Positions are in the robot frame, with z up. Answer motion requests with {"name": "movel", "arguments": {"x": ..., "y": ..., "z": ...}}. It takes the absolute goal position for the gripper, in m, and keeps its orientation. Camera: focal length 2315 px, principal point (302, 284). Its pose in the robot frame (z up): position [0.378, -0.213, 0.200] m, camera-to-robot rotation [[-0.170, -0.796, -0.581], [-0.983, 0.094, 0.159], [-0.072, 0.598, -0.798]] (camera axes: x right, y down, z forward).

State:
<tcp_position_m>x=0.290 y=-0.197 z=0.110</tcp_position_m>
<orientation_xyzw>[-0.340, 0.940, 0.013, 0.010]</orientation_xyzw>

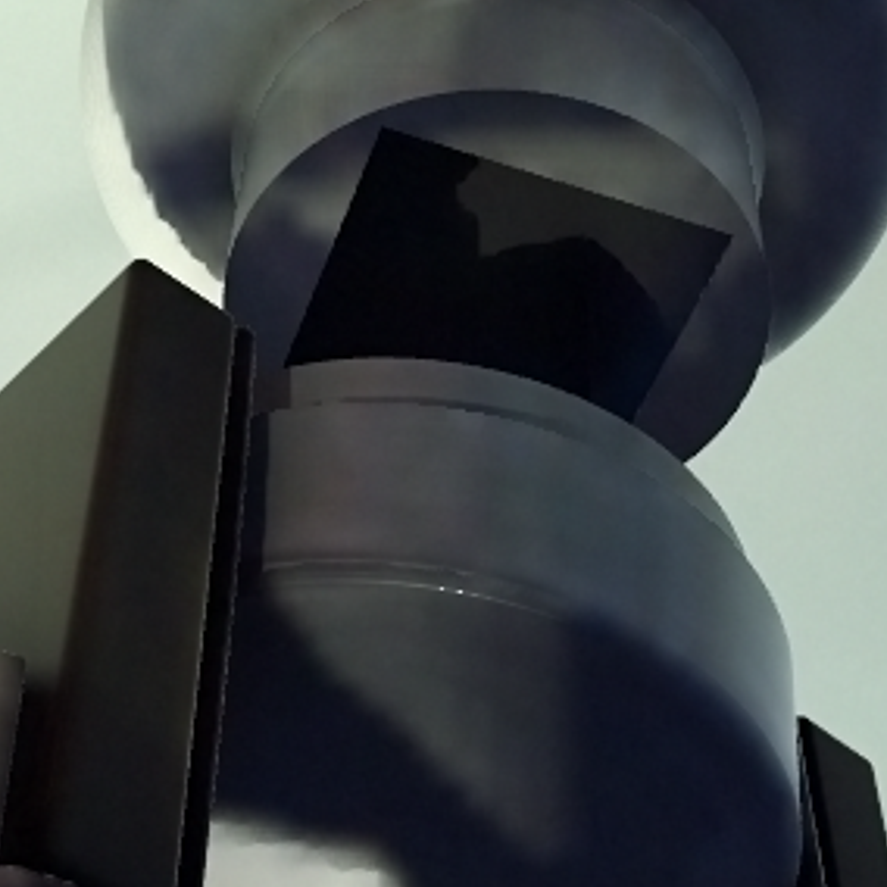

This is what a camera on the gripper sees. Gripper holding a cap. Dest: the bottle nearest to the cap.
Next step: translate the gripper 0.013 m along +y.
{"name": "movel", "arguments": {"x": 0.290, "y": -0.184, "z": 0.110}}
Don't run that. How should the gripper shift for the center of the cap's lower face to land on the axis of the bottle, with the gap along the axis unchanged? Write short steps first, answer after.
Now at x=0.290 y=-0.197 z=0.110
Move by x=0.005 y=-0.005 z=0.000
x: 0.290 + 0.005 = 0.295
y: -0.197 - 0.005 = -0.202
z: 0.110 + 0.000 = 0.110
=> {"name": "movel", "arguments": {"x": 0.295, "y": -0.202, "z": 0.110}}
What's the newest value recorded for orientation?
[-0.340, 0.940, 0.013, 0.010]
